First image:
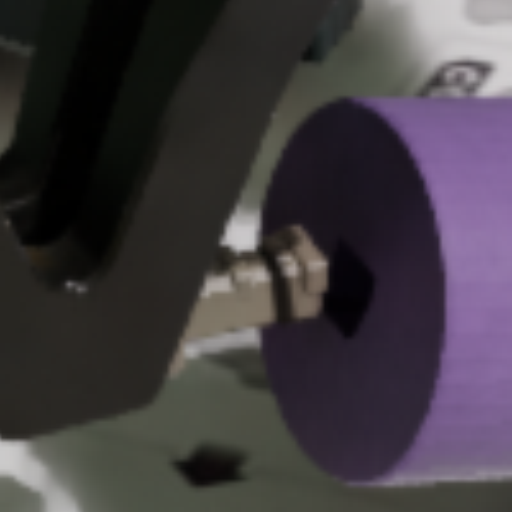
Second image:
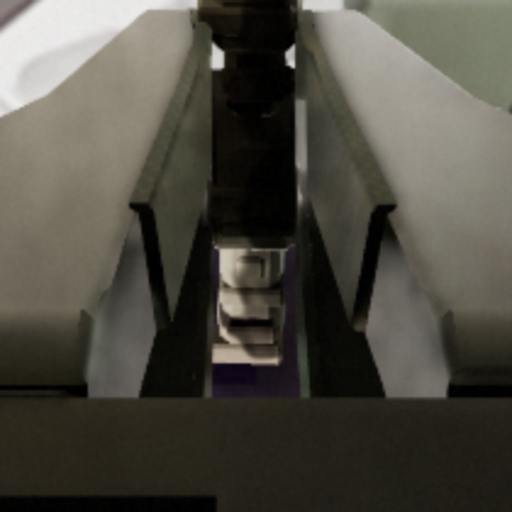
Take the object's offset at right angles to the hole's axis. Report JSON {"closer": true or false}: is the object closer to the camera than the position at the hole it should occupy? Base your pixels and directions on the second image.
{"closer": true}
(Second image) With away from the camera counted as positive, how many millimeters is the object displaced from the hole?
-1 mm
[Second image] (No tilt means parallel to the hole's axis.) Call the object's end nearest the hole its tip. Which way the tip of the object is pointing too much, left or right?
It points too much to the left.
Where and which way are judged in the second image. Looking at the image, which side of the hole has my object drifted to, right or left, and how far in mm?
Right, 2 mm
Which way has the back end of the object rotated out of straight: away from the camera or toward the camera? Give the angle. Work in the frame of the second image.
Away from the camera, 13°
